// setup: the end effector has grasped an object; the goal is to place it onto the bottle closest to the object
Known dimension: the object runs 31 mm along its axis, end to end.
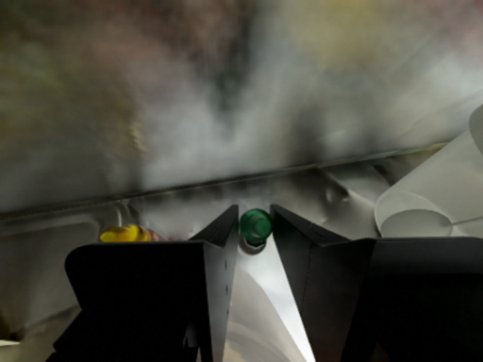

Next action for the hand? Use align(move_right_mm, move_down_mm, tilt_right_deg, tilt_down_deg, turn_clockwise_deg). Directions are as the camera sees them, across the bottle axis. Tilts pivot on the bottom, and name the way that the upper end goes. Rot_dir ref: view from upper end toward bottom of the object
align(1.3, 5.9, 0, -15, 0)

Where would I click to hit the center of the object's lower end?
(253, 224)

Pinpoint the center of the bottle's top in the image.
(255, 234)

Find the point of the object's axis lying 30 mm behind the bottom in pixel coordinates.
(259, 226)

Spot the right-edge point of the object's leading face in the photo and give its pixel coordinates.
(269, 224)

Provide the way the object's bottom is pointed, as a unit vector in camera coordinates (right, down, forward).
[-0.01, 0.22, 0.97]

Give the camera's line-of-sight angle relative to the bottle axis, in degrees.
11°

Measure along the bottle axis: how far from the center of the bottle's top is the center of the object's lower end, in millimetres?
Unclear from nearly end-on: roughly 0 to 10 mm. A look from the side would settle it.

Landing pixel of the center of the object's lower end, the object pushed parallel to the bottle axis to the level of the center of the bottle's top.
(253, 226)

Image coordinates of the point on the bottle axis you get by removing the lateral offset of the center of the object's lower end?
(256, 233)
